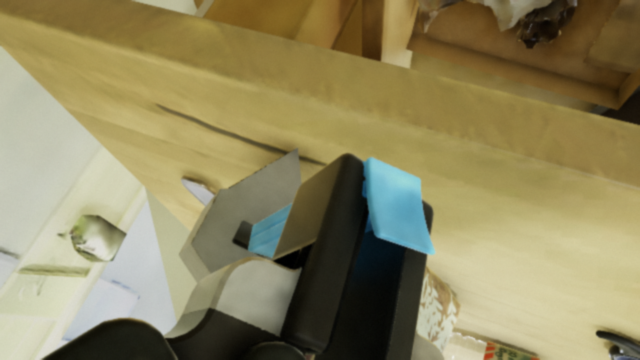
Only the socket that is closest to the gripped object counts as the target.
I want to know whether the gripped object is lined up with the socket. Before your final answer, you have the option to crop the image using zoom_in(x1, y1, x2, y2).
zoom_in(210, 190, 320, 300)
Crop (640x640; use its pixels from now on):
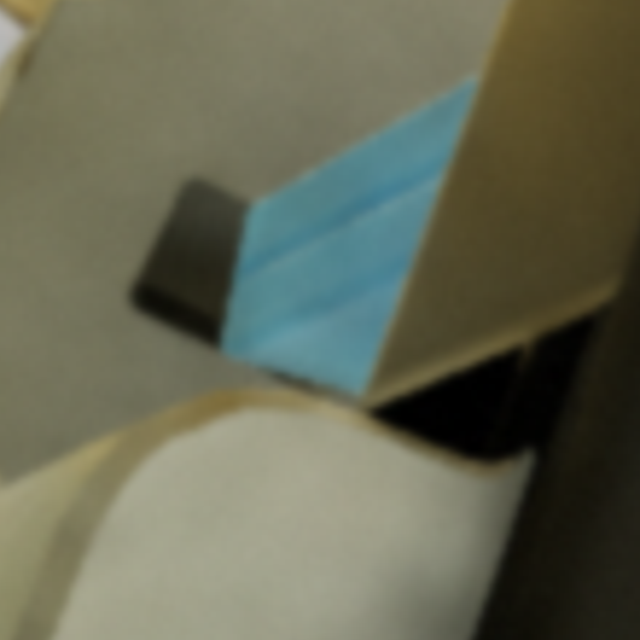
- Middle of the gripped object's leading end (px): [346, 313]
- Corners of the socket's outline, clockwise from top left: [188, 172], [387, 274], [328, 403], [124, 302]
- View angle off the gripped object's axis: 27.9°
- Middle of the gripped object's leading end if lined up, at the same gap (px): [381, 229]
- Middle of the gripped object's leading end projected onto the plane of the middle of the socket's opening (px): [227, 360]
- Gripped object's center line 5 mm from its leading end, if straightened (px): [376, 302]
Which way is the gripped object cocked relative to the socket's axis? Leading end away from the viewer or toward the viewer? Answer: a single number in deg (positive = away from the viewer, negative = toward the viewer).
-10.0
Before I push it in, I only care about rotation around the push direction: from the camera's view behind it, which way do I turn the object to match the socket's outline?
Clockwise
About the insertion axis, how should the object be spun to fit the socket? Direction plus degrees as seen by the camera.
CW 12.3°
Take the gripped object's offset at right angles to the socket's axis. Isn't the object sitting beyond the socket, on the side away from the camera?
No
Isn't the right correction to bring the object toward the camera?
No
